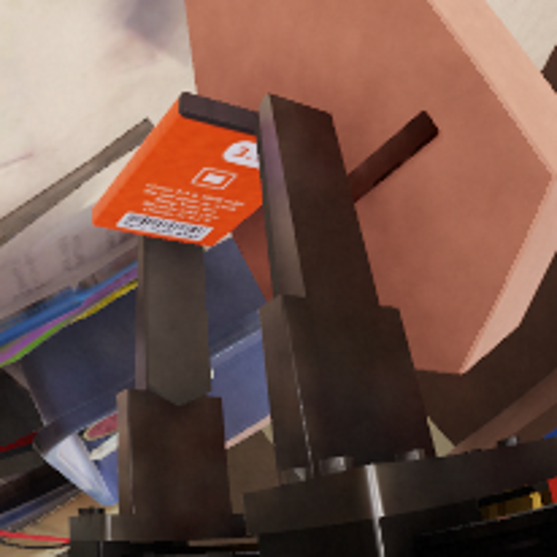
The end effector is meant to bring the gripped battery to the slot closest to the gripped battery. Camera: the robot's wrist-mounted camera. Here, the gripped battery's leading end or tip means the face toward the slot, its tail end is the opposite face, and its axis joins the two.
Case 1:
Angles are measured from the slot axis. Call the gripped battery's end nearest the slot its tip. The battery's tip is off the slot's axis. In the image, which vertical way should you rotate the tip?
Up

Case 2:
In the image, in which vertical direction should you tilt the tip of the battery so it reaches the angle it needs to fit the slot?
Up

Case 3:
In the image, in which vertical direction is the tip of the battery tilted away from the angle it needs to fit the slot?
Down

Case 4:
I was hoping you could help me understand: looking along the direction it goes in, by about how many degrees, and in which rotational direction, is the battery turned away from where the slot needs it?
3° clockwise

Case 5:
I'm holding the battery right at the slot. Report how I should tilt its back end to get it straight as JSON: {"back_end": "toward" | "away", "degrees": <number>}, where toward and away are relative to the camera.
{"back_end": "toward", "degrees": 12}

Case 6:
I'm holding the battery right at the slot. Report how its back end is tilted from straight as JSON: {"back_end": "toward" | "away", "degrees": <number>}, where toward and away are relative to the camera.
{"back_end": "away", "degrees": 12}

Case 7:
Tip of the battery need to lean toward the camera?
No

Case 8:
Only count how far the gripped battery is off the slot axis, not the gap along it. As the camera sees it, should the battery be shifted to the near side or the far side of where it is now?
the near side

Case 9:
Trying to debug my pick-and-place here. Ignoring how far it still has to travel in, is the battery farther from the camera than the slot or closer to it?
Farther
